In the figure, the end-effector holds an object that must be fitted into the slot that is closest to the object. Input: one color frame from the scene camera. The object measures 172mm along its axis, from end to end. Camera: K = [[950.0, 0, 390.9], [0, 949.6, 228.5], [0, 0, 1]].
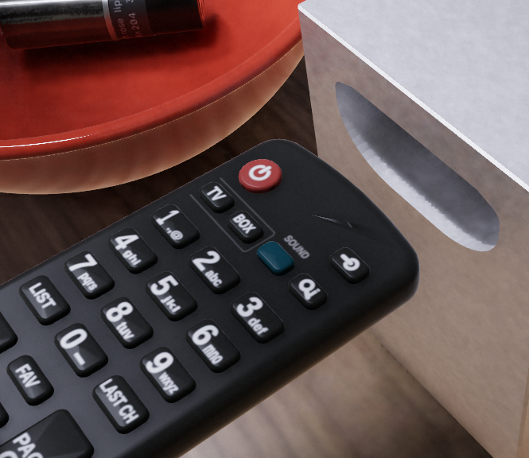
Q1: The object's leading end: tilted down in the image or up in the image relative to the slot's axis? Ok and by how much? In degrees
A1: up, 1°

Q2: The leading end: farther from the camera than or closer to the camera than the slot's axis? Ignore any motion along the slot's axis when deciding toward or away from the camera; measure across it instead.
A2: farther

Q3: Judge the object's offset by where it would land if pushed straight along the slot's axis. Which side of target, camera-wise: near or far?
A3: Far.

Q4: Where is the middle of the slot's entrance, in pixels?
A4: (412, 172)

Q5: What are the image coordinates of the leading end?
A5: (363, 206)

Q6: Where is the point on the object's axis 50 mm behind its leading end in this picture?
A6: (132, 357)

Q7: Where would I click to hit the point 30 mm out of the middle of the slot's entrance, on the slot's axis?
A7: (280, 256)

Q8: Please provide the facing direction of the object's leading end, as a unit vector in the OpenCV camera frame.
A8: [0.77, -0.52, 0.38]

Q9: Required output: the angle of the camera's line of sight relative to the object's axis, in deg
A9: 69°

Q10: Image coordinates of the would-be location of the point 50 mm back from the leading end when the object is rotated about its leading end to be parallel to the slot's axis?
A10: (131, 354)

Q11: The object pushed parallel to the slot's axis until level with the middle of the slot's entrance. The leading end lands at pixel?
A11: (401, 182)
